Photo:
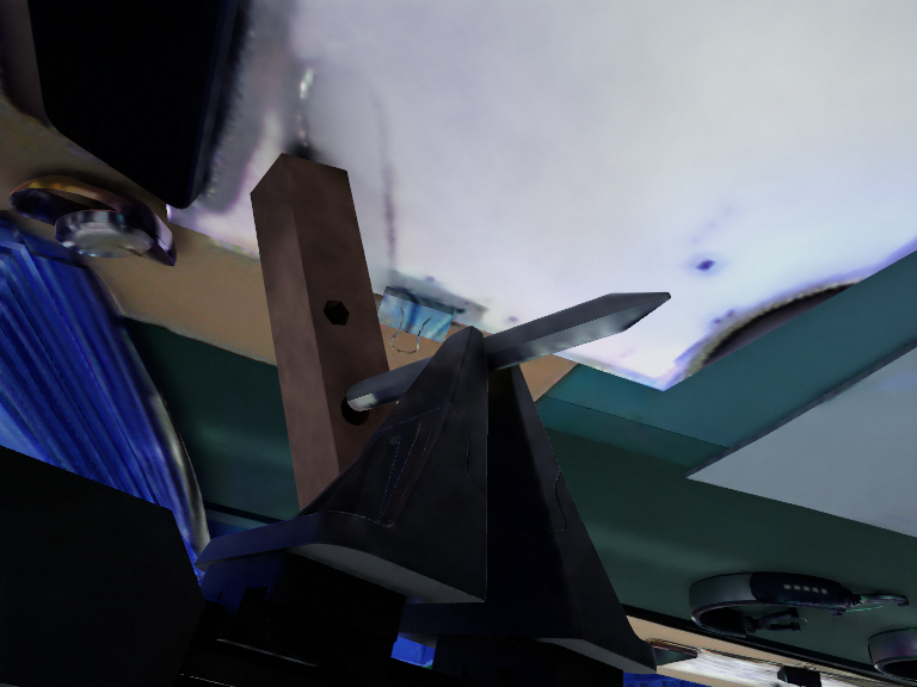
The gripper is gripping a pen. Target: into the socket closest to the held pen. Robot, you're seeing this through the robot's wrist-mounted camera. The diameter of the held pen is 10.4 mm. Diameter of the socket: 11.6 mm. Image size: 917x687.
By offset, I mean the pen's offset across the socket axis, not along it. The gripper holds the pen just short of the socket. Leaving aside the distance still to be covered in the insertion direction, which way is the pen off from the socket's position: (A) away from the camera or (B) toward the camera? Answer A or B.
A
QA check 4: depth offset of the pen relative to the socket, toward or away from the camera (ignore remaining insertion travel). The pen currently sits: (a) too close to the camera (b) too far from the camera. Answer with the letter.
b
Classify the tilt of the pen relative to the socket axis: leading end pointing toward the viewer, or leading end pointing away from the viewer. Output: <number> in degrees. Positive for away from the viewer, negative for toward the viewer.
6
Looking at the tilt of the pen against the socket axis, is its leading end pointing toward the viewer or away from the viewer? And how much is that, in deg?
6° away
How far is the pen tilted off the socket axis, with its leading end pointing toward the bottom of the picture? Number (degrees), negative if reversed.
-6
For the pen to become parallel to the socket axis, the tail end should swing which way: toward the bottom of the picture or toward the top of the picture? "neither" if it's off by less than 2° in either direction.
Up
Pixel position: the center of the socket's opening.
(355, 409)
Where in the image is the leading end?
(356, 398)
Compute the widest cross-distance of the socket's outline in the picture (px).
33
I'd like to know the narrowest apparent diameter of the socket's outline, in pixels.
27
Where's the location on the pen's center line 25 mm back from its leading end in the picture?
(396, 385)
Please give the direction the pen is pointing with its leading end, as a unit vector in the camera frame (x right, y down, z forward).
[-0.63, 0.24, 0.74]
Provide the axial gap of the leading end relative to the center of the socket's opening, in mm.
0.7
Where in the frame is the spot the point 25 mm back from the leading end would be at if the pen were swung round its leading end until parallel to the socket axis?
(398, 375)
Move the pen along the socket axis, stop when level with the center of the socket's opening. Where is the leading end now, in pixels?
(355, 398)
